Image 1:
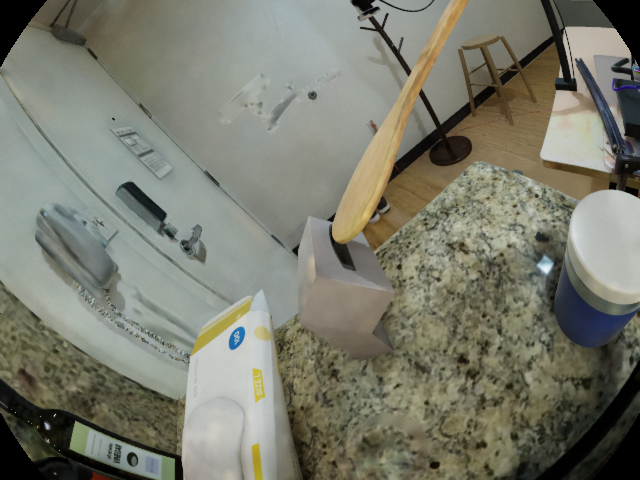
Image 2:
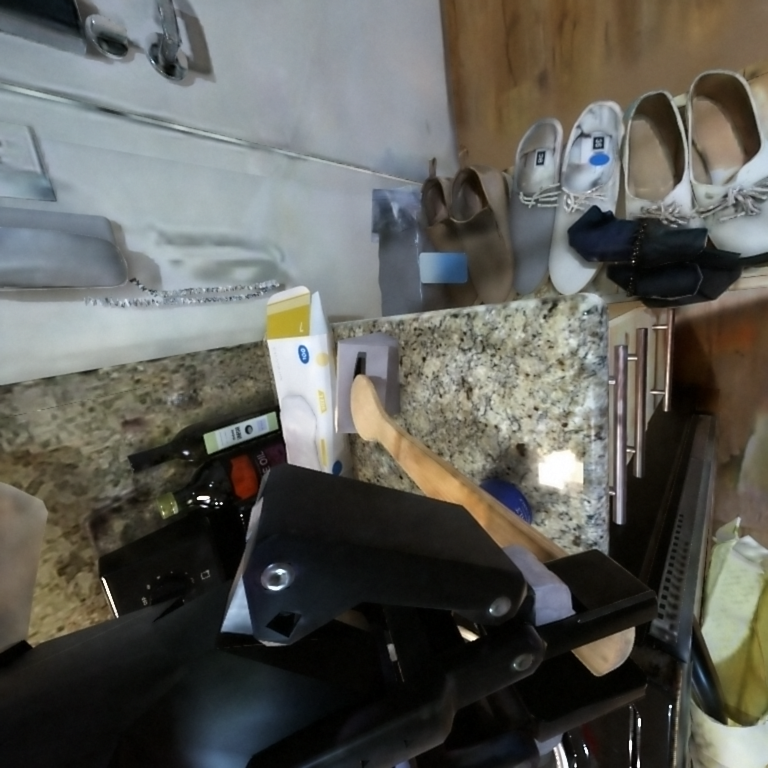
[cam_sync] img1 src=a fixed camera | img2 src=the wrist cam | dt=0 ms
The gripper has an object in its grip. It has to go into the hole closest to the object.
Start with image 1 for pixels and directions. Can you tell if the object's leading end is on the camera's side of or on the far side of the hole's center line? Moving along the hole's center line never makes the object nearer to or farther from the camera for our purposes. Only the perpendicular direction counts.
Camera's side
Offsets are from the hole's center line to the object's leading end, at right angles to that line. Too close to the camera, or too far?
Too close.
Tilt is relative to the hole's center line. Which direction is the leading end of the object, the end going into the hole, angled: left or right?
left
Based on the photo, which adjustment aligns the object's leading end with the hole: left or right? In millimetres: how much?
Right, 4 mm
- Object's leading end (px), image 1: x=334, y=237
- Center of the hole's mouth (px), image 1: x=338, y=243
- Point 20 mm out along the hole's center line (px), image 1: x=347, y=220
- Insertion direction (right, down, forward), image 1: [-0.29, 0.87, 0.39]
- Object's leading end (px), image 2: x=352, y=396
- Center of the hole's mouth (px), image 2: x=358, y=386
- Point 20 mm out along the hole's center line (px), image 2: x=361, y=390
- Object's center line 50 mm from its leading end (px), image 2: x=365, y=409
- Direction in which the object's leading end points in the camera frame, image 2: [-0.33, -0.21, 0.92]
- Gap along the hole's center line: 8 mm
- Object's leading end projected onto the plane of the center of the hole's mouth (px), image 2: x=351, y=395
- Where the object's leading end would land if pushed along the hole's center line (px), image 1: x=331, y=247
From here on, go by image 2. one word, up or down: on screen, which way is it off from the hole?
down
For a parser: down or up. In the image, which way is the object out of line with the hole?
down
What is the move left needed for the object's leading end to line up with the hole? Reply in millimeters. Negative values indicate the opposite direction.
-8
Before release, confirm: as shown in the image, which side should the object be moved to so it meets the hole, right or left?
Right
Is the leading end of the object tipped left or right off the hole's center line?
Left
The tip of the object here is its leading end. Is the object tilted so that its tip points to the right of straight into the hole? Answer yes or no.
no
